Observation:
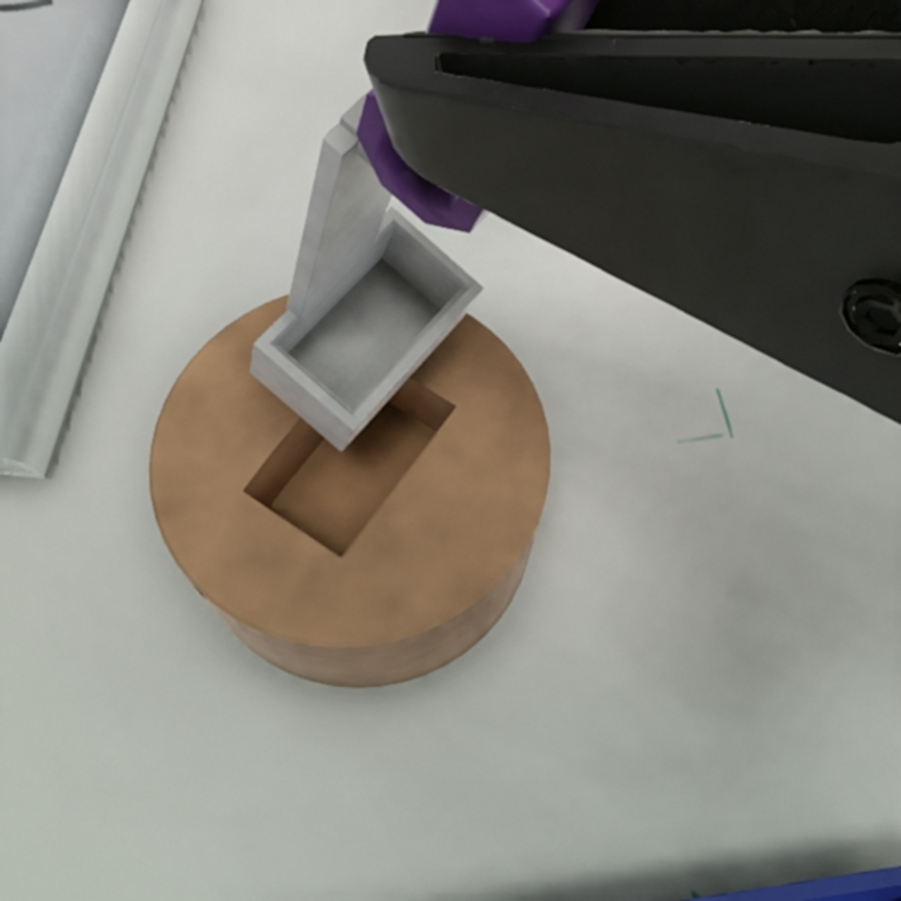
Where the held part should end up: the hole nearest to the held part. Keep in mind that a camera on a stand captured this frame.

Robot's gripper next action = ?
Tilt the held part's upper end 11.3° to the left and 13.8° away from the viewer, pivoting on its bottom. Roll it 3.4° anticlockwise, as seen from its upper end. Move the held part 5.1 mm to the left and 17.1 mm toward the viewer. Then guide it straight in.
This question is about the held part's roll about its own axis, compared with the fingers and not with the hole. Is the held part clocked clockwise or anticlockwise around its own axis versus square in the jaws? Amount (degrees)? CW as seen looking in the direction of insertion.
Clockwise, 5.2°
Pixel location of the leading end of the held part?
(359, 344)
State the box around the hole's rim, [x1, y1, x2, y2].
[239, 347, 457, 557]
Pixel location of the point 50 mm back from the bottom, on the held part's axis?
(413, 227)
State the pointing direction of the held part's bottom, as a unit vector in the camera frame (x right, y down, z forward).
[-0.25, 0.23, 0.94]
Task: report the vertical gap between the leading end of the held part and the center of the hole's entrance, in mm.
9.6 mm
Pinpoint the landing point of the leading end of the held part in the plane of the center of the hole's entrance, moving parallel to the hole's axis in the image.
(363, 368)
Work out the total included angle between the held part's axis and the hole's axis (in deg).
17.8°
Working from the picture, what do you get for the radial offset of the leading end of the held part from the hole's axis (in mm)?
17.9 mm
